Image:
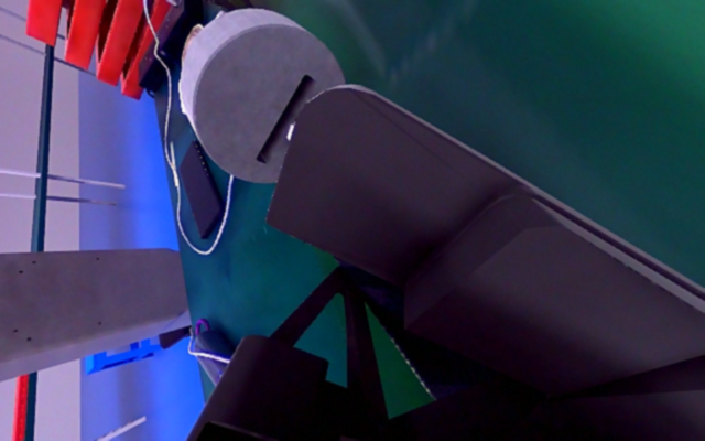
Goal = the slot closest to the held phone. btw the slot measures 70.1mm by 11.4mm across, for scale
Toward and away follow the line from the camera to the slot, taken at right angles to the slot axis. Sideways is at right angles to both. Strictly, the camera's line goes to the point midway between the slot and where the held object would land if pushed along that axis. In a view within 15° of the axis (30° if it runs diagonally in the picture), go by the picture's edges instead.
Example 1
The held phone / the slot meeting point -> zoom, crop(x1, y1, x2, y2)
crop(220, 40, 370, 190)
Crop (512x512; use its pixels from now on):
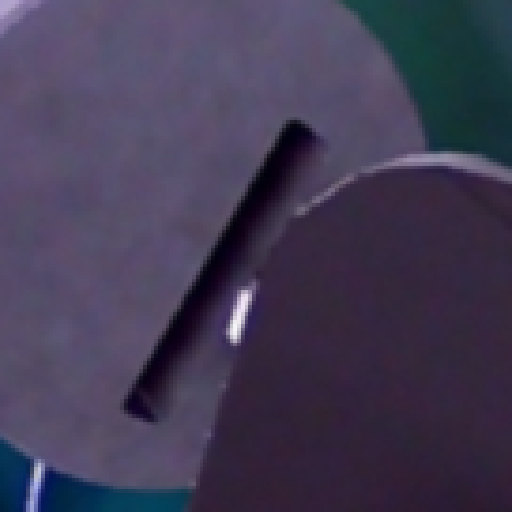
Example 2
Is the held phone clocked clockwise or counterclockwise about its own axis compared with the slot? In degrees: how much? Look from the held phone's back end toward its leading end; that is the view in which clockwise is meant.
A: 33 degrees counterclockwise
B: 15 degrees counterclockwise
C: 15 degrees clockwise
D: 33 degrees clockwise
B
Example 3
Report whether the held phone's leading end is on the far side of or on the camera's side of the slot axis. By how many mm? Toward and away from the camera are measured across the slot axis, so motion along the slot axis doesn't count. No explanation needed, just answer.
Far side, 4.9 mm
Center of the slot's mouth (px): (220, 286)
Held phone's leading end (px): (244, 313)
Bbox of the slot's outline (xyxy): [118, 113, 332, 426]
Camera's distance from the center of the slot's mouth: 18.0 cm
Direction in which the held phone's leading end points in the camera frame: [-0.57, -0.70, 0.43]
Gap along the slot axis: 4.8 mm
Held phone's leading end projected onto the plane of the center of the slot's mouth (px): (234, 301)
